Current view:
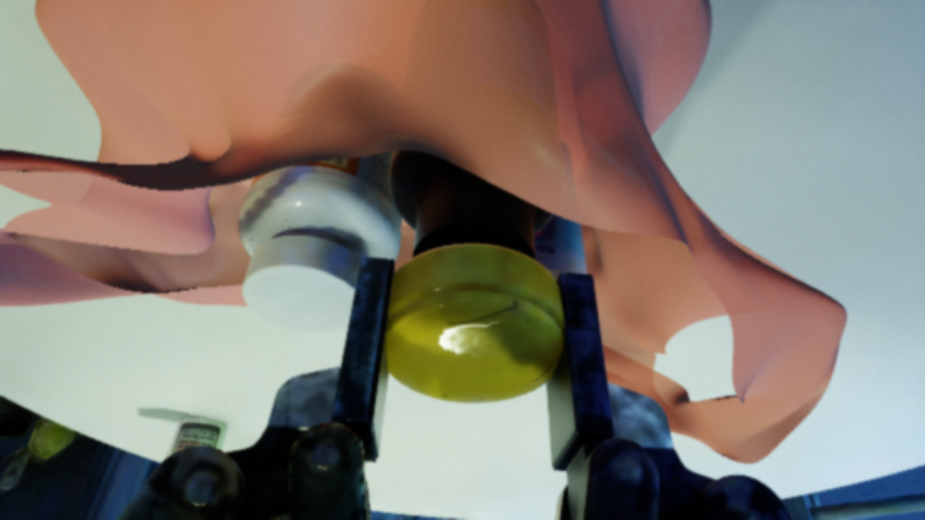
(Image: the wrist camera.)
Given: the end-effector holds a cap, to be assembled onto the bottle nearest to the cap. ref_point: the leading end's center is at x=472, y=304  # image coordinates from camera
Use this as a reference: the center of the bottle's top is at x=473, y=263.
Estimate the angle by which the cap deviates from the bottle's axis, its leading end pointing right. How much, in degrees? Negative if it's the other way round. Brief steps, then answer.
Leading end at x=472, y=304
10 mm back along its center line: x=472, y=341
If it were straight, that would be at x=471, y=343
The difference has a component of 0.7 px right
At about 4.6 px/mm, that's 0.7 / 4.6 = 0.2 mm
Its rear end leans asin(0.2 / 10) = 1° that way, so its leading end points left
Answer: -1

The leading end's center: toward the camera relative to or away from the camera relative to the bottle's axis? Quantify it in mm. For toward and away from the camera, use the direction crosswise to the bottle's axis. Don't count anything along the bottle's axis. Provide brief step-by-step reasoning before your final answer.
Leading end at x=472, y=304, bottle at x=473, y=263
Gap along the axis ≈ 17.3 mm
Pushed straight on, it lands at x=474, y=246
Its miss has a component of 16.9 px toward the camera
Scale that way ≈ 2.46 px/mm
Offset = 16.9 / 2.46 = 6.9 mm
Answer: 6.9 mm toward

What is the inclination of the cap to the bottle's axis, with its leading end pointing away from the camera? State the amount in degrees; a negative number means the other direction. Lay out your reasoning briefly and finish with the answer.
If it were straight, the cap would be seen about 57° from end-on
It's seen about 52° from end-on
Its rear end leans 57 - 52 = 5° toward the camera, so its leading end points away from the camera
Answer: 5
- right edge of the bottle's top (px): x=535, y=265
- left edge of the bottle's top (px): x=411, y=261
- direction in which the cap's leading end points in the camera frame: [0.02, -0.73, 0.68]
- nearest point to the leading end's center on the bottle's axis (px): x=471, y=320
